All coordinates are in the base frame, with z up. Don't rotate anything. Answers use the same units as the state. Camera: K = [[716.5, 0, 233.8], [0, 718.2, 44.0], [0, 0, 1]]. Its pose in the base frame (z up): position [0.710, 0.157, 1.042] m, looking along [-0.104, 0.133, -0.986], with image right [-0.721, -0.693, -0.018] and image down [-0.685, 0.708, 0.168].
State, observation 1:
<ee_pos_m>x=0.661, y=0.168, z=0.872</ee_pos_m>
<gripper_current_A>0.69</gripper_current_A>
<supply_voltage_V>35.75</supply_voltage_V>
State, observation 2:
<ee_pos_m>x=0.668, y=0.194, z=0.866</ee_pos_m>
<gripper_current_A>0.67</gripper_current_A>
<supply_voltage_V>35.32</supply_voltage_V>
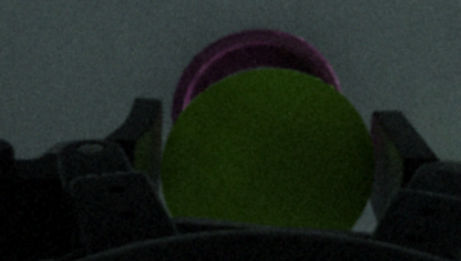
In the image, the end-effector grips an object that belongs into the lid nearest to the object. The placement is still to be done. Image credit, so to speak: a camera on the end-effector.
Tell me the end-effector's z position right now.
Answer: 0.866

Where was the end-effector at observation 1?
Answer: x=0.661, y=0.168, z=0.872

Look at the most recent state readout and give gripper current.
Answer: 0.67 A

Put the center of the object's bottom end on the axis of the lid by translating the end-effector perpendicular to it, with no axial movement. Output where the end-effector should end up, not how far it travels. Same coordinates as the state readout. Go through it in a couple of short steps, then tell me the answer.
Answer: Now at x=0.668, y=0.194, z=0.866
Move by x=0.002, y=-0.001, z=0.000
x: 0.668 + 0.002 = 0.670
y: 0.194 - 0.001 = 0.193
z: 0.866 + 0.000 = 0.866
=> x=0.670, y=0.193, z=0.866
